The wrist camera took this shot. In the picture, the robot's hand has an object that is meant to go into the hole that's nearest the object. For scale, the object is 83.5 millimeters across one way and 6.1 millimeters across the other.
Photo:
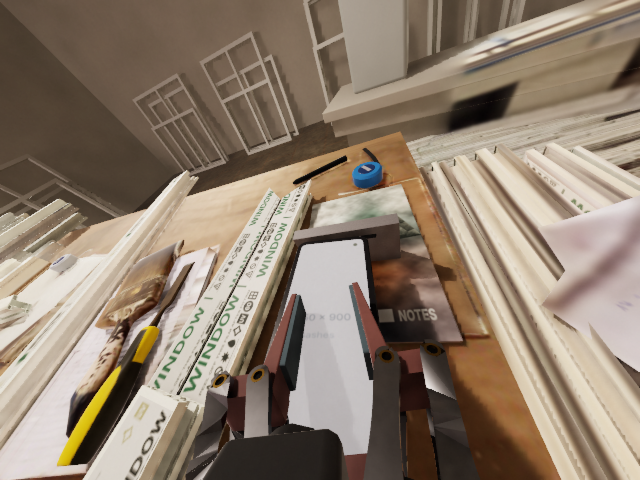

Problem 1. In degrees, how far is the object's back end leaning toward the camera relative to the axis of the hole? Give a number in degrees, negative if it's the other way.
10
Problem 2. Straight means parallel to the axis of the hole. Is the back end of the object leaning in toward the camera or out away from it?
toward
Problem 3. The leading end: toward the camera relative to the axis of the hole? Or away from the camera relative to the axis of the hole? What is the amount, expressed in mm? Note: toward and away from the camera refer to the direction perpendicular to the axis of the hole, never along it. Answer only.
Toward, 6.1 mm
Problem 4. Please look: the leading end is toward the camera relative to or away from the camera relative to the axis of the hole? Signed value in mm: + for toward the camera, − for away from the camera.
6.1
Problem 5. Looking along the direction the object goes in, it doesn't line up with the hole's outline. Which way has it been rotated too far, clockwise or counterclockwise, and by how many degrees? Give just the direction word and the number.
clockwise 5
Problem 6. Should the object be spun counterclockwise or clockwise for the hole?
Counterclockwise
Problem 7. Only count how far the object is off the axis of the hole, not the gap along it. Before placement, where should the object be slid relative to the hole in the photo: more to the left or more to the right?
It should be slid more to the right.
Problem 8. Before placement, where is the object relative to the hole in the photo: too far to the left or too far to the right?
It's too far to the left.
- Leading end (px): (332, 240)
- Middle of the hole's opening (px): (341, 240)
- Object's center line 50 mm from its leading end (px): (329, 271)
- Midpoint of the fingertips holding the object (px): (326, 299)
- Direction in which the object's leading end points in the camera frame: [0.11, -0.63, 0.77]
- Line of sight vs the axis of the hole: 50°
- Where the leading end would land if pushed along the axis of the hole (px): (332, 236)
